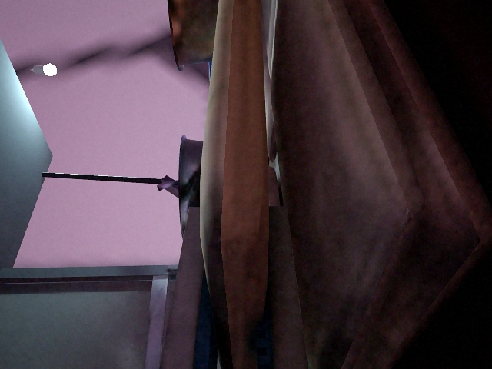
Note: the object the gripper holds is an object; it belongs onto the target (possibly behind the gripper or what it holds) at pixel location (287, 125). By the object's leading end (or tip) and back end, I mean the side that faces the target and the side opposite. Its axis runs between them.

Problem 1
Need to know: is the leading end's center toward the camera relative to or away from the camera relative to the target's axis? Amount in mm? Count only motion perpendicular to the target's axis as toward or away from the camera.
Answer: Can't tell exactly from this view: somewhere between 5.0 mm toward and 6.0 mm away. A closer look or another angle would help.
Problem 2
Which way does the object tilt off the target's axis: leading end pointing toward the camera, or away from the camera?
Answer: toward
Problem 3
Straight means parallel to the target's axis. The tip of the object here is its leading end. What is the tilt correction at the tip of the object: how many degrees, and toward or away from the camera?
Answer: 3° away from the camera
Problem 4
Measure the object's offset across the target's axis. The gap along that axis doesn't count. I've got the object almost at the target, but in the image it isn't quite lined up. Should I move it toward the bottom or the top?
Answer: top
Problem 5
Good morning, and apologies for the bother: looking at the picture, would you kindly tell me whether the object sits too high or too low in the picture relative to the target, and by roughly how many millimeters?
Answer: Too low, by 0.7 mm
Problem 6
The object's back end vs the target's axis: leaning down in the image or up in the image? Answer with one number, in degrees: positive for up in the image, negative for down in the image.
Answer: 0
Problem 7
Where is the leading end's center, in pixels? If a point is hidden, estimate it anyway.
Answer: (261, 127)
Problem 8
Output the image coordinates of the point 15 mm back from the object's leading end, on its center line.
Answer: (223, 127)
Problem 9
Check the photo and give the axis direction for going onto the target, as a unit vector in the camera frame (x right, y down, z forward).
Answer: [1.00, -0.01, 0.05]
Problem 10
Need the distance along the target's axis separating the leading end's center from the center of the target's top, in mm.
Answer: 9.6 mm
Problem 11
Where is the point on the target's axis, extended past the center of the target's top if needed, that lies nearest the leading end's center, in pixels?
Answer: (262, 125)
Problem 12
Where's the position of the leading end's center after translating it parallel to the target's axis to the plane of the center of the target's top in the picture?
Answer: (286, 126)
